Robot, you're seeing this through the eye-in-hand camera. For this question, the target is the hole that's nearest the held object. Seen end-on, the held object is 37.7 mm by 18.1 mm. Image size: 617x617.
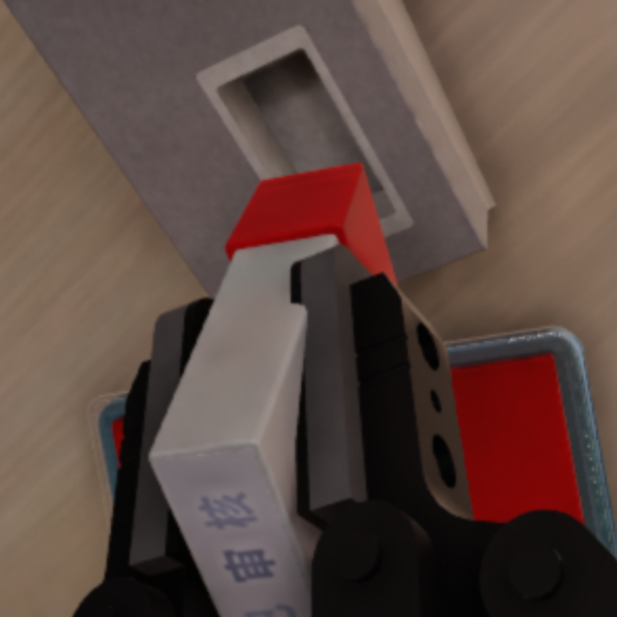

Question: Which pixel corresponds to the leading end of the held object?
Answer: (340, 268)
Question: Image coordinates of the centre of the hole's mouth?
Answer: (308, 152)
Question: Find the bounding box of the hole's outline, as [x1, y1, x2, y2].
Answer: [214, 46, 397, 246]
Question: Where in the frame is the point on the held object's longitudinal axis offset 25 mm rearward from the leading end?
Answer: (313, 353)
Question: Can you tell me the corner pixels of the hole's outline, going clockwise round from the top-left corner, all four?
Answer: (214, 88), (302, 46), (397, 212), (313, 246)
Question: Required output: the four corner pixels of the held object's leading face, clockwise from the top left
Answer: (258, 180), (362, 160), (416, 349), (320, 363)
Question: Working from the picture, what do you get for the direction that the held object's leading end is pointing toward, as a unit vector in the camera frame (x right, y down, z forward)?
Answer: [0.10, -0.45, 0.89]
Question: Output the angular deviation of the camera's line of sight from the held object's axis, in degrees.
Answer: 32.1
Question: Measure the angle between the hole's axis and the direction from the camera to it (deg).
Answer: 27.9
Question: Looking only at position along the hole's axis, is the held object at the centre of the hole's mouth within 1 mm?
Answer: No
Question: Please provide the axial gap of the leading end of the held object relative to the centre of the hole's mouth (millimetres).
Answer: 34.1
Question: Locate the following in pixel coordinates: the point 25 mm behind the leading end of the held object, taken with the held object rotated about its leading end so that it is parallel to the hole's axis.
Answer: (317, 358)
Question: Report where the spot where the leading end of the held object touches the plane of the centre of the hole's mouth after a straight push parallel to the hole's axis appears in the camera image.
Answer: (363, 176)
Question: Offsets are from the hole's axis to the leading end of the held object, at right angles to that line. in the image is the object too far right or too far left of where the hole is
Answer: too far right
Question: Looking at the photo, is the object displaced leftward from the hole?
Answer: No
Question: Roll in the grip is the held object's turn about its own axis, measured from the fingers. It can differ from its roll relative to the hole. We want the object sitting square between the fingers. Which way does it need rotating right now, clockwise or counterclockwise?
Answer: It needs rotating counterclockwise, by 12.5°.
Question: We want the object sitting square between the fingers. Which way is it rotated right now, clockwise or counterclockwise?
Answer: Right now it's rotated clockwise, by 12.5°.
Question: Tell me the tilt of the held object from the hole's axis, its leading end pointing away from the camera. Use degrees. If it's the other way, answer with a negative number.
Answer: +1.6
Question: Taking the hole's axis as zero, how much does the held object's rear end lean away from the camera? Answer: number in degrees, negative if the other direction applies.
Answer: -1.6
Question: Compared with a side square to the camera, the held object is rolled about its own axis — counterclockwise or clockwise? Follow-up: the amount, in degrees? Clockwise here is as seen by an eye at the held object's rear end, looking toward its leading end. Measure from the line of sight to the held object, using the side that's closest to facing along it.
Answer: 30.5 degrees counterclockwise
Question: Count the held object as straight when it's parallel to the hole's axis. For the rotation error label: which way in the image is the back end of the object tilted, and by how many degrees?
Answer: Left, 1.8°
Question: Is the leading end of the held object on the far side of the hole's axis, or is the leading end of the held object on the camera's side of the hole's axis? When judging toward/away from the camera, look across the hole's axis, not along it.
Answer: Far side
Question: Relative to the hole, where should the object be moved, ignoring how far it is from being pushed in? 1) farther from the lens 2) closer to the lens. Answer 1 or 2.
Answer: 2
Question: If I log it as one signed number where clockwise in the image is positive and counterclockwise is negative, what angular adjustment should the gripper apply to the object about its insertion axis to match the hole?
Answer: -12.8°
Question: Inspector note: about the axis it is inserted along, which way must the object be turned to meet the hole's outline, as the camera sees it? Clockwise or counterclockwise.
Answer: counterclockwise
